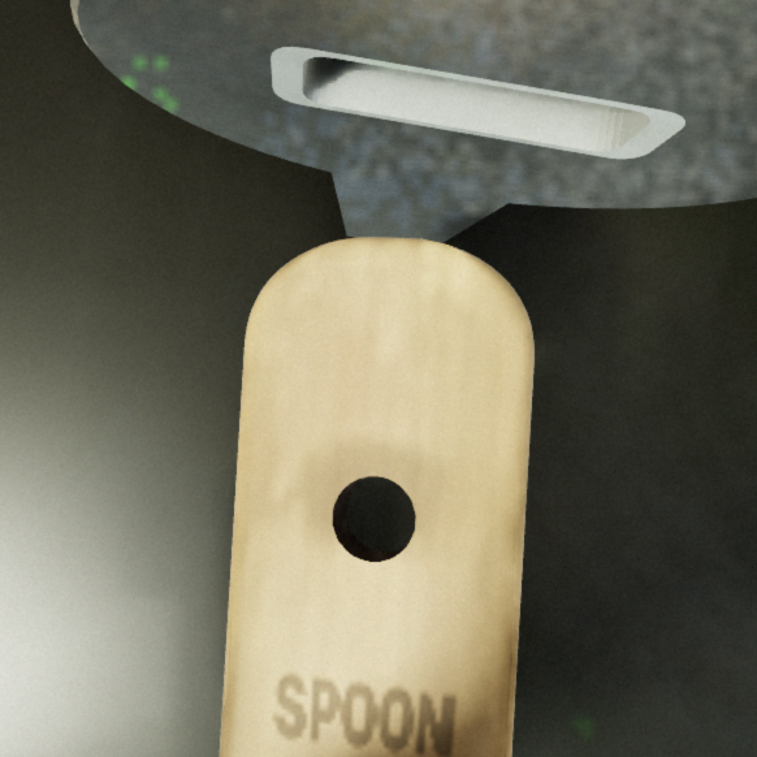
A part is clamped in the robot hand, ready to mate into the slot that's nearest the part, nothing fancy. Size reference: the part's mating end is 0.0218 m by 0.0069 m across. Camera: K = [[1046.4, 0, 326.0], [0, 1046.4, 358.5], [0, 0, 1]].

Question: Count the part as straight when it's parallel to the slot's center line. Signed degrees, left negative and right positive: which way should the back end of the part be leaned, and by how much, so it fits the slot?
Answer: -6°

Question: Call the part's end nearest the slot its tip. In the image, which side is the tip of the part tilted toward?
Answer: Left

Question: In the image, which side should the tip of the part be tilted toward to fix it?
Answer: Right

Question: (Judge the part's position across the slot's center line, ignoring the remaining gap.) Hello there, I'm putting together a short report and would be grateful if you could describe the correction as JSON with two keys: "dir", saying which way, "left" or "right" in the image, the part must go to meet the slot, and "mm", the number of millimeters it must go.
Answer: {"dir": "right", "mm": 4.0}

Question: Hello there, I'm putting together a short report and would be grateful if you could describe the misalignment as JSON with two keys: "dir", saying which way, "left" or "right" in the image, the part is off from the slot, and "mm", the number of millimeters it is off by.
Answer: {"dir": "left", "mm": 4.0}

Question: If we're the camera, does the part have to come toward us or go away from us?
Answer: away from us

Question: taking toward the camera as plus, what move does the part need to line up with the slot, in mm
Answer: -1.2 mm

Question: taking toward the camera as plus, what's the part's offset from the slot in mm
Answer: +1.2 mm
